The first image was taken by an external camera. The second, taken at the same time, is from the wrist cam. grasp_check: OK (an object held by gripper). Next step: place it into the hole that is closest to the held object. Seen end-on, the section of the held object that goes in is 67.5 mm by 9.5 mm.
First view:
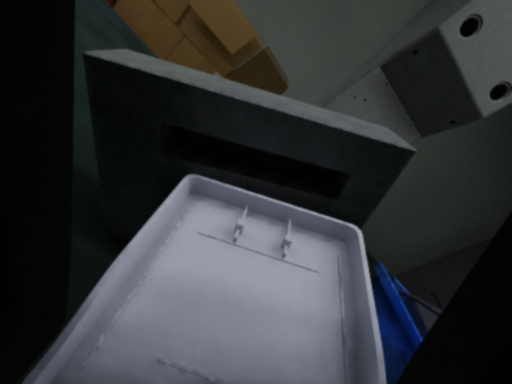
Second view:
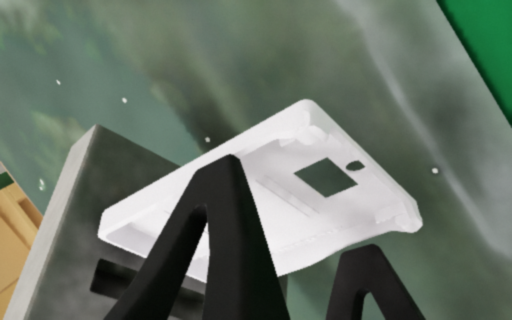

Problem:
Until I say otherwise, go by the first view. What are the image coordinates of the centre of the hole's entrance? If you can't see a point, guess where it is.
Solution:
(255, 164)
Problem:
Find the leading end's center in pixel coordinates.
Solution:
(270, 207)
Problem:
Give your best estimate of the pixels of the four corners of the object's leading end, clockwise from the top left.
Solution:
(190, 171), (359, 225), (347, 241), (190, 190)
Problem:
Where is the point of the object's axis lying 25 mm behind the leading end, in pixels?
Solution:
(256, 260)
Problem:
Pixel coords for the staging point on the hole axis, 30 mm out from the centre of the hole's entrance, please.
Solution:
(249, 215)
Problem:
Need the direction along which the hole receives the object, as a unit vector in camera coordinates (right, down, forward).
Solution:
[0.06, -0.55, 0.84]
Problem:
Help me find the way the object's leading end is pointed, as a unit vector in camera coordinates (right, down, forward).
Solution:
[0.22, -0.60, 0.77]
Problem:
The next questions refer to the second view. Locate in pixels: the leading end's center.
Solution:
(170, 257)
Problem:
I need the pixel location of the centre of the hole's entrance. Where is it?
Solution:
(177, 301)
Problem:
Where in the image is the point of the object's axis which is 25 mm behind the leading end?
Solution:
(218, 236)
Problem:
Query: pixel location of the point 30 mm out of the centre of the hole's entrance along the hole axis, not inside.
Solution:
(226, 287)
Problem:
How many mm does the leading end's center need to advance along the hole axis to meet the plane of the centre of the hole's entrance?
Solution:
5.0 mm
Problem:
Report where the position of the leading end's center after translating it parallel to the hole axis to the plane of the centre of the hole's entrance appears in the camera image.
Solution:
(163, 260)
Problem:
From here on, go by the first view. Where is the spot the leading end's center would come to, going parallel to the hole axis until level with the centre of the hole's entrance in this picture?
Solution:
(270, 199)
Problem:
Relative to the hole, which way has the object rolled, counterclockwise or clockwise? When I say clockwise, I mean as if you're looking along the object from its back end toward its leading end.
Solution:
Counterclockwise
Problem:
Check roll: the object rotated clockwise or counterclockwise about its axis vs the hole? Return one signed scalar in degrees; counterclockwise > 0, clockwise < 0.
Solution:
2.0
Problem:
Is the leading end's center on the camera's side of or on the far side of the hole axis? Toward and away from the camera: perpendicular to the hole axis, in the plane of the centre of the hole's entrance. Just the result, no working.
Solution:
Far side
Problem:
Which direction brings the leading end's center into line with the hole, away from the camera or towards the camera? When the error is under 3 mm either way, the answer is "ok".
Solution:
Towards
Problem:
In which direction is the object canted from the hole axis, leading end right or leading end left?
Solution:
Right
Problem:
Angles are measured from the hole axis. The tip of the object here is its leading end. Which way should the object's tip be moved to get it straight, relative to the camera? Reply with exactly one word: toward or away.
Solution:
away
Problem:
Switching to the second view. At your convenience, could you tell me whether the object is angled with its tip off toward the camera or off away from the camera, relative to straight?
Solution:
Toward
